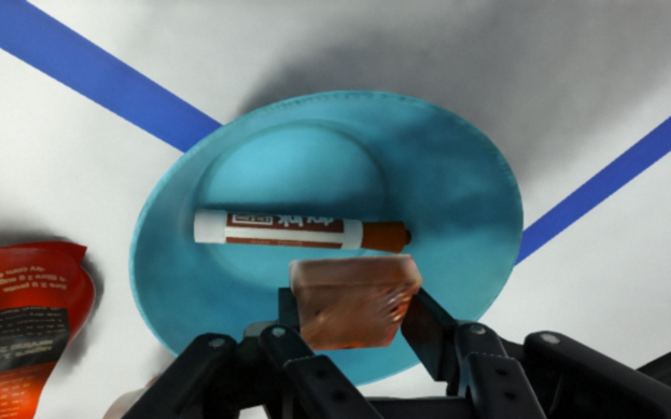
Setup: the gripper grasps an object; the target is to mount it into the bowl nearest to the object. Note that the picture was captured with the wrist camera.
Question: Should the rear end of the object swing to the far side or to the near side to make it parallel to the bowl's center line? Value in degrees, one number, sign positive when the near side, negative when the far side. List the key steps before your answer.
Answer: If it were straight, the object would be seen about 47° from end-on
It's seen about 49° from end-on
Its rear end leans 49 - 47 = 2° to the far side, so its leading end points to the near side
So: 2
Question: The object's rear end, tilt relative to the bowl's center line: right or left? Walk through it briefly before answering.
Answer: Leading end at [344, 292]
10 mm back along its center line: [349, 309]
If it were straight, that would be at [350, 309]
The difference has a component of 0.8 px left
At about 2.37 px/mm, that's 0.8 / 2.37 = 0.3 mm
Its rear end leans asin(0.3 / 10) = 2° that way, so its leading end points right
So: left
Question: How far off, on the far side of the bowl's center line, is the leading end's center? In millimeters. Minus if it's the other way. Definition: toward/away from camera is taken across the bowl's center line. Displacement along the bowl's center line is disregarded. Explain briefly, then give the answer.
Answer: Leading end at [344, 292], bowl at [326, 289]
Gap along the axis ≈ 6.9 mm
Pushed straight in, it lands at [341, 282]
Its miss has a component of 2.7 px to the near side
Scale that way ≈ 1.52 px/mm
Offset = 2.7 / 1.52 = 1.8 mm
So: -1.8
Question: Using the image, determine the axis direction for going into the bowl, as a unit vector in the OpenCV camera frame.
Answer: [-0.08, -0.64, 0.76]
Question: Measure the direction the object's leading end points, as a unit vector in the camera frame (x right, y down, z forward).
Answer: [-0.05, -0.67, 0.74]
